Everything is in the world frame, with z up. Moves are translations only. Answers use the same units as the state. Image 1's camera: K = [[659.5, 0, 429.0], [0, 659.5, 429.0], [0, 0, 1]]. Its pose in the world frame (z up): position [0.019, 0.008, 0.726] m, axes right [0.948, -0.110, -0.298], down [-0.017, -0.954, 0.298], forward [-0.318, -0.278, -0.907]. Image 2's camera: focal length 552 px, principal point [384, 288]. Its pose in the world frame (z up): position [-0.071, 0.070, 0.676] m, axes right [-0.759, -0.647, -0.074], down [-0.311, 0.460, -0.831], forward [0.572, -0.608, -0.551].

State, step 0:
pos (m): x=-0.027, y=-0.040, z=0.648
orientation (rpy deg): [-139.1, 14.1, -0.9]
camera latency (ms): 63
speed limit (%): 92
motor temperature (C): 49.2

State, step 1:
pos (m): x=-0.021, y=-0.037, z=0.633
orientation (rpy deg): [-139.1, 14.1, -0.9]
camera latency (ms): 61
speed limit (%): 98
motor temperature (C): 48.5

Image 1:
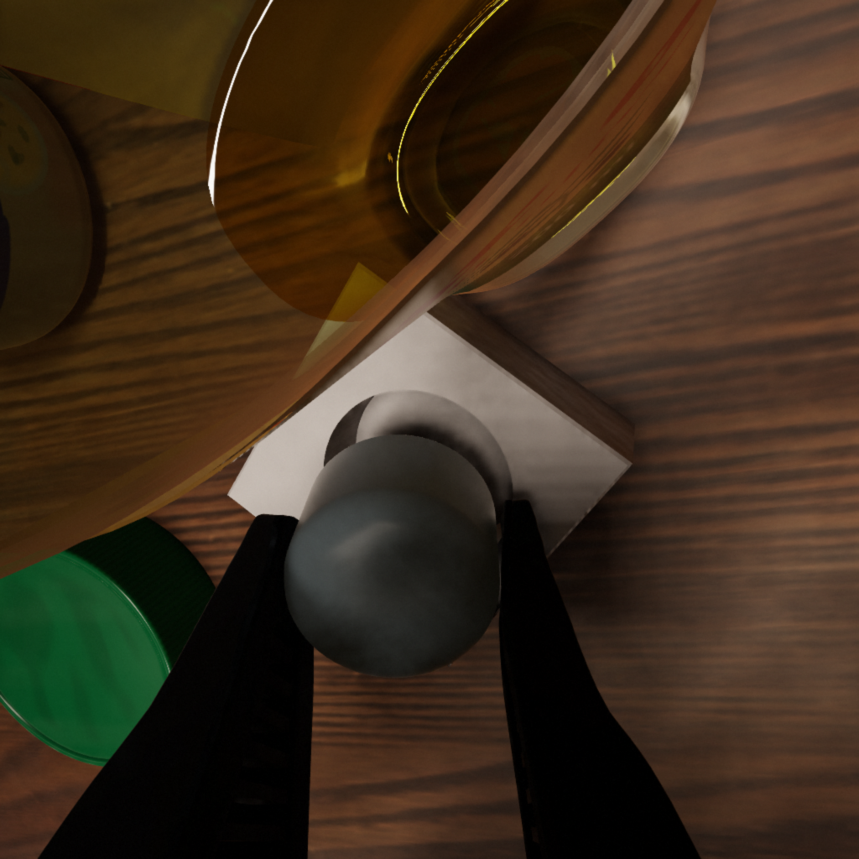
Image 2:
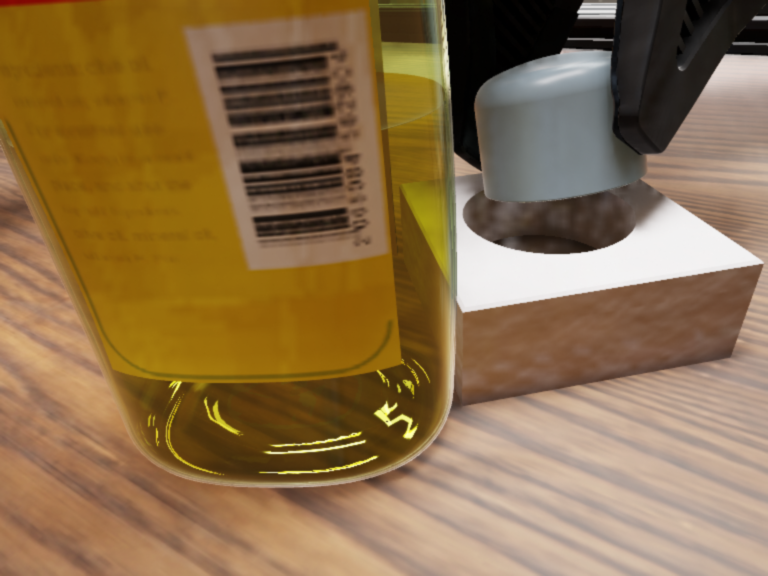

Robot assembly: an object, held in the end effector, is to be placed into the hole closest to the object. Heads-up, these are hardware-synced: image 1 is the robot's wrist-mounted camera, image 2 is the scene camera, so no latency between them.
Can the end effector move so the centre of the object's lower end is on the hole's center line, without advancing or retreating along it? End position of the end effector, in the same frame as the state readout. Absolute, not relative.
x=-0.020, y=-0.033, z=0.633
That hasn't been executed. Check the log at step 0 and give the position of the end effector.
x=-0.027, y=-0.040, z=0.648
